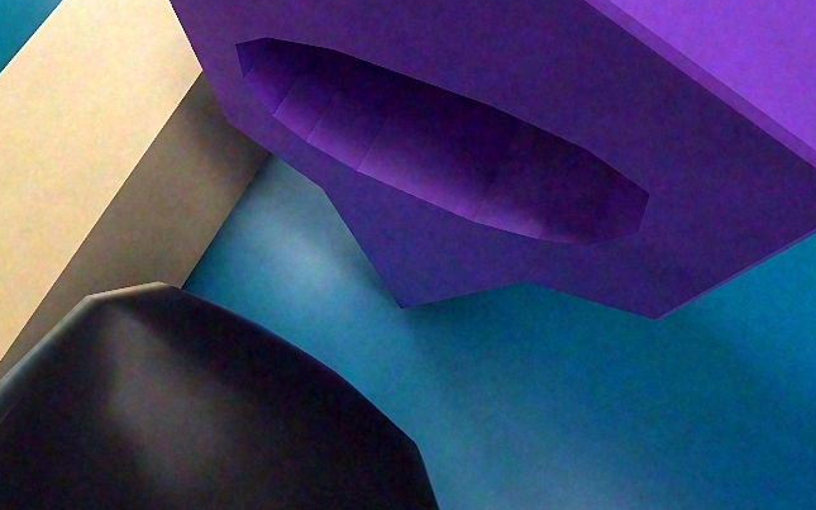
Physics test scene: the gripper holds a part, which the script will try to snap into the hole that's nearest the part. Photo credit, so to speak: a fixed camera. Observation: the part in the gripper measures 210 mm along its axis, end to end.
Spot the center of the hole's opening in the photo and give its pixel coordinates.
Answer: (406, 144)
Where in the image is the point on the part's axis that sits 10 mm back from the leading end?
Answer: (243, 429)
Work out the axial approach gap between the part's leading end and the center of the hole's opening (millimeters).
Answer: 31
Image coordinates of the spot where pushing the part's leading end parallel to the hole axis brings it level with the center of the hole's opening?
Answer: (404, 143)
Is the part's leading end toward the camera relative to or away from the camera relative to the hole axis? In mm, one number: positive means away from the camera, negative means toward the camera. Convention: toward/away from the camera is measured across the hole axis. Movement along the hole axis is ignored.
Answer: 0
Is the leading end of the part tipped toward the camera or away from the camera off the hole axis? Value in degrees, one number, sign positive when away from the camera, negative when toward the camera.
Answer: 6
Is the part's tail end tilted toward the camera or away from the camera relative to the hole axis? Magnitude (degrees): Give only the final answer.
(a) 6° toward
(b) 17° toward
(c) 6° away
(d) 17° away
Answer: a
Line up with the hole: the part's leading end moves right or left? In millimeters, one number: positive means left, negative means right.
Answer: 0
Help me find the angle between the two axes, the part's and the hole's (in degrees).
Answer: 6
